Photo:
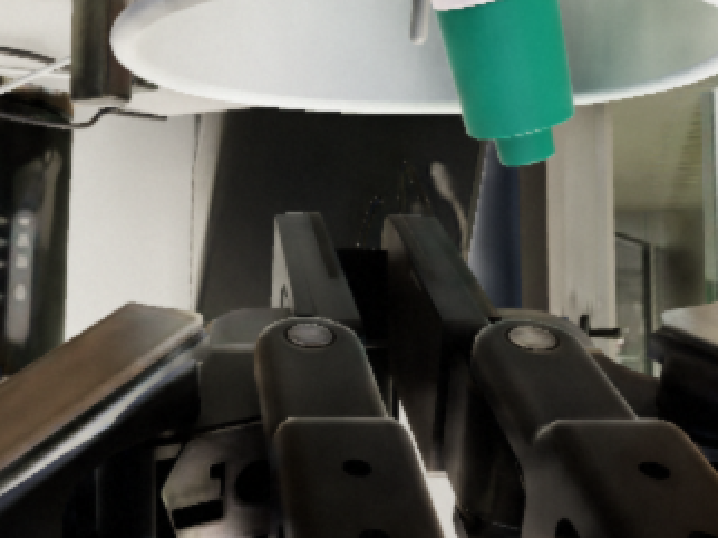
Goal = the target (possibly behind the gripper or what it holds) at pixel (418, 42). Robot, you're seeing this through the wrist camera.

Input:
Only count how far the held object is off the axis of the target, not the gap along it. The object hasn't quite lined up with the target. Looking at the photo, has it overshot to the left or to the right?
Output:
It has overshot to the left.
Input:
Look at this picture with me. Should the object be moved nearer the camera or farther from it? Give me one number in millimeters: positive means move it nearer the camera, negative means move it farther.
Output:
+2.5 mm
